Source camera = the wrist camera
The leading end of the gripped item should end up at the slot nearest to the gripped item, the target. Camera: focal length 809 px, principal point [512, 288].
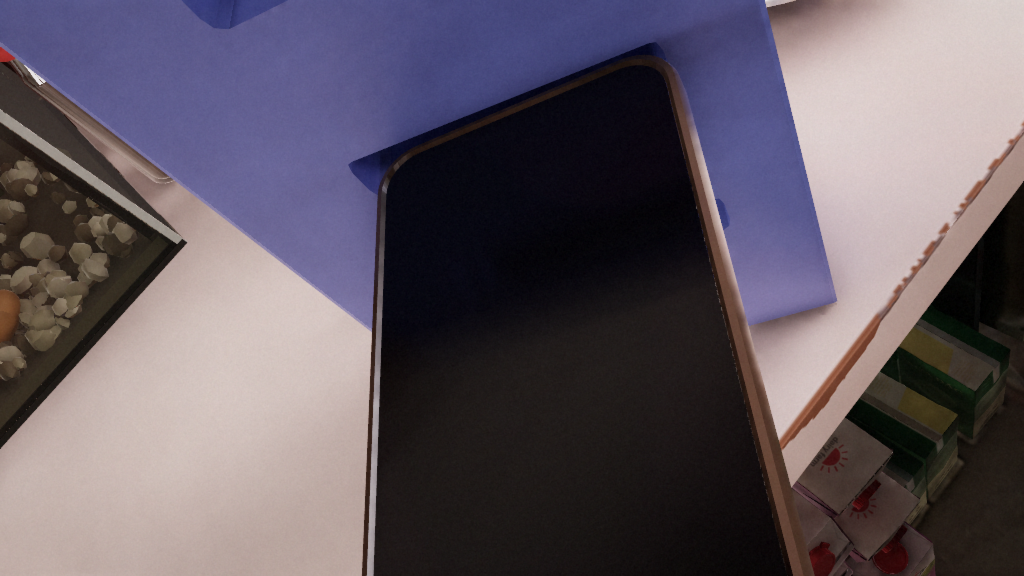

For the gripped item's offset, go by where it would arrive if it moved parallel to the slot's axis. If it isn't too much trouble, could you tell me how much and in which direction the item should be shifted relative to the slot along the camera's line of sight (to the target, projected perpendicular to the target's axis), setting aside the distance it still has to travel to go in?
4.1 mm away from the camera
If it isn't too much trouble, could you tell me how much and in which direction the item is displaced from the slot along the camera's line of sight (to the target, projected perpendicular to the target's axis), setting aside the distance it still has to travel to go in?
4.1 mm toward the camera
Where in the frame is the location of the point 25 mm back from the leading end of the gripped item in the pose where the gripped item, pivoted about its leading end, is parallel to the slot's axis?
[529, 198]
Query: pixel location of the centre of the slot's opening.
[505, 127]
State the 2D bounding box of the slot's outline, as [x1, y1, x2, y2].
[344, 39, 678, 200]
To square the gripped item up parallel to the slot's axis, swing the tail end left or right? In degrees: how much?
0.4° right
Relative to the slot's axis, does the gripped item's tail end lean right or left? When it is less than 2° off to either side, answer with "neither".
neither
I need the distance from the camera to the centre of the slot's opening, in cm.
19.7 cm
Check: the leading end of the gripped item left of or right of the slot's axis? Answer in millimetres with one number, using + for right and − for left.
3.9
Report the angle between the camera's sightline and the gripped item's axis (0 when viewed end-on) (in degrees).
43.9
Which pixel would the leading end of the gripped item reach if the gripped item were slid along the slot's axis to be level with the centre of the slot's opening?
[520, 113]
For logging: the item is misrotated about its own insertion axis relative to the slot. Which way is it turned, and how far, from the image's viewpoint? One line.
counterclockwise 1.8 degrees
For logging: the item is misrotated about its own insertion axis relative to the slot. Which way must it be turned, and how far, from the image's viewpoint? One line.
clockwise 1.8 degrees
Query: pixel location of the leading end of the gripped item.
[520, 115]
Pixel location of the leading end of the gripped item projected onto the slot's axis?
[505, 129]
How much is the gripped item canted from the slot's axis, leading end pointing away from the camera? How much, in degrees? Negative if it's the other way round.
1.1
